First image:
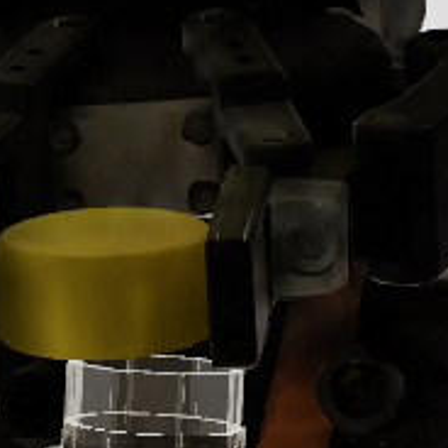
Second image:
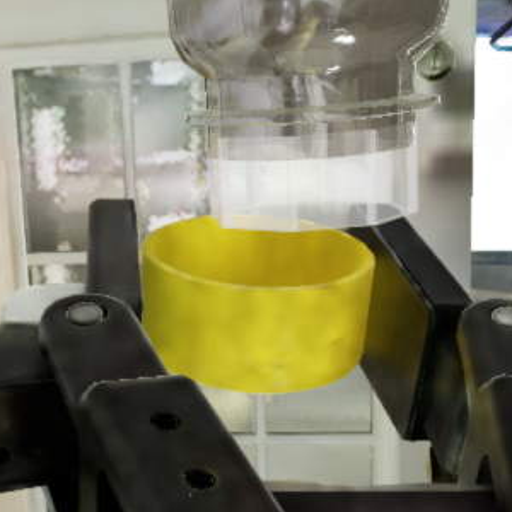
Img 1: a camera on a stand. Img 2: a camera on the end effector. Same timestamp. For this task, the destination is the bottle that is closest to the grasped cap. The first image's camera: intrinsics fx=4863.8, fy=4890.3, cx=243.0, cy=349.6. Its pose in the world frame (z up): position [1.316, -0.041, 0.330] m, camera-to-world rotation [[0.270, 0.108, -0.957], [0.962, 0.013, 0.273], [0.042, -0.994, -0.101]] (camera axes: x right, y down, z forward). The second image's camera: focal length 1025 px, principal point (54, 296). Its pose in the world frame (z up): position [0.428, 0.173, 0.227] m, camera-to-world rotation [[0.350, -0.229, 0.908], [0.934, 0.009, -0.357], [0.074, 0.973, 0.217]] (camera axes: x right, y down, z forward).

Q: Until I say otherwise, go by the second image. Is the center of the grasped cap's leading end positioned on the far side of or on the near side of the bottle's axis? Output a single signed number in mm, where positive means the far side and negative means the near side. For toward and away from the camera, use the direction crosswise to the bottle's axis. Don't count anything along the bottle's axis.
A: 2.2
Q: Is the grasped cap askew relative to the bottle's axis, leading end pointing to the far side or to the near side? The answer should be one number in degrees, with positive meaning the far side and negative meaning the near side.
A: -9
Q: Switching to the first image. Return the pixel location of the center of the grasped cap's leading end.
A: (109, 331)
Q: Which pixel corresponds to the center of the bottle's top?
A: (156, 363)
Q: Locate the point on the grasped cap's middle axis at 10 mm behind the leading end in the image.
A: (105, 269)
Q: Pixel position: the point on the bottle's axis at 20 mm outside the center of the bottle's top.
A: (161, 236)
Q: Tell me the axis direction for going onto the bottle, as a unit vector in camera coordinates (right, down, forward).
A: [-0.04, 0.99, 0.10]
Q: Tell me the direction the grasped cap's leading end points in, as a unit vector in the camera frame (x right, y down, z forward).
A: [0.05, 0.96, 0.26]
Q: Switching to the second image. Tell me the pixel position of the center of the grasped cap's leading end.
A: (256, 248)
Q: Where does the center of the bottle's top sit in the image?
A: (310, 215)
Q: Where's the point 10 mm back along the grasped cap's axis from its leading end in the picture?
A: (251, 309)
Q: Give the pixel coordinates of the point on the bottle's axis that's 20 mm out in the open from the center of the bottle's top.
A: (313, 348)
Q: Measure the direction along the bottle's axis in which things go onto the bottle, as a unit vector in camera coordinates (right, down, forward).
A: [-0.07, -0.97, -0.22]
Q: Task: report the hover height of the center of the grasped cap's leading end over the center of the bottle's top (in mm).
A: 4.9 mm
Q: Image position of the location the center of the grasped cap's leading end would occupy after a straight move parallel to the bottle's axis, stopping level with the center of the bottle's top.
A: (255, 215)
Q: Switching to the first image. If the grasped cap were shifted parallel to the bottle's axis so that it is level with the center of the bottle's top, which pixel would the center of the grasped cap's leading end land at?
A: (107, 363)
